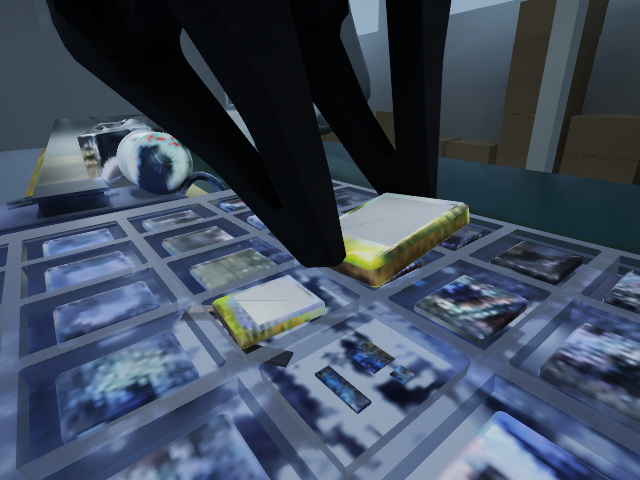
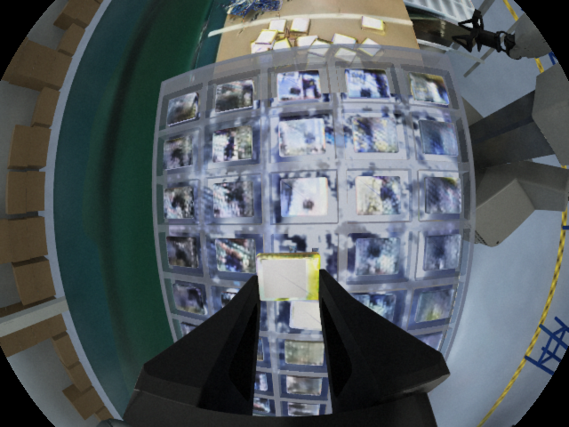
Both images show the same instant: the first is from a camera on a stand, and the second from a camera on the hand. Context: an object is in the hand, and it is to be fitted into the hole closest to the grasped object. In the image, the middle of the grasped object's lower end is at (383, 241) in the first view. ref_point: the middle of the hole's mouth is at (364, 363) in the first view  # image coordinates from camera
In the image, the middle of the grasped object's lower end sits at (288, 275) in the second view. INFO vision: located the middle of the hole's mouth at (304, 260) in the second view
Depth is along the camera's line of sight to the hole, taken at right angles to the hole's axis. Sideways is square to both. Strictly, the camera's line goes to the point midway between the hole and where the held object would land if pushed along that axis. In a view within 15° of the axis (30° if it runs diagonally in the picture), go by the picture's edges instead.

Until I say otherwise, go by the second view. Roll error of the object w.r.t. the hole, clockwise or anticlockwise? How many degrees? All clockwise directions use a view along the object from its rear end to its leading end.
1 degree clockwise
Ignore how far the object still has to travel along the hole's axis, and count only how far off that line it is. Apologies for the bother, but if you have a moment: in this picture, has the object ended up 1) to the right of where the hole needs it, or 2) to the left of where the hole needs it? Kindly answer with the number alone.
2
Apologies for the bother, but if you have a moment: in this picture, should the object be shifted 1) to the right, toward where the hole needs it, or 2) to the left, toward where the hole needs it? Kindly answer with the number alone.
1
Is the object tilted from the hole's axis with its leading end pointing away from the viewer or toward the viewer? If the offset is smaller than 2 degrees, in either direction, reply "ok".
ok
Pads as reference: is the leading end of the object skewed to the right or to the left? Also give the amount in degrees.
0 degrees
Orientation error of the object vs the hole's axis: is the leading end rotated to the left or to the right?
Left
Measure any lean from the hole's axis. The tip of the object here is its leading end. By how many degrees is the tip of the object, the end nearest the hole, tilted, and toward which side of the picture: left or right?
11° to the left
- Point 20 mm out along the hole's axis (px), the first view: (365, 300)
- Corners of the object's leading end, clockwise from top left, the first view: (299, 258), (388, 208), (473, 223), (376, 291)
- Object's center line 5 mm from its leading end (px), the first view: (380, 222)
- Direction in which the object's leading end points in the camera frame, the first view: [0.23, 0.88, 0.41]
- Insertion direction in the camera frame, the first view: [0.04, 0.92, 0.39]
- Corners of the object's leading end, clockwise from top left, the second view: (256, 252), (319, 251), (318, 295), (259, 296)
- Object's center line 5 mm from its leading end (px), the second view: (288, 279)
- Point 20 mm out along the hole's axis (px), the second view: (301, 269)
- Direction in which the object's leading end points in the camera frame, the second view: [0.02, -0.14, 0.99]
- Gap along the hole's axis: 35.0 mm
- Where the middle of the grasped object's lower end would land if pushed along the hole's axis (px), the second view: (297, 258)
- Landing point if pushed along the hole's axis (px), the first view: (379, 357)
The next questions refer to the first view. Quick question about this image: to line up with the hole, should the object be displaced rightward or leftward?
It should be displaced leftward.
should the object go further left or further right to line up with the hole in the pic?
further left
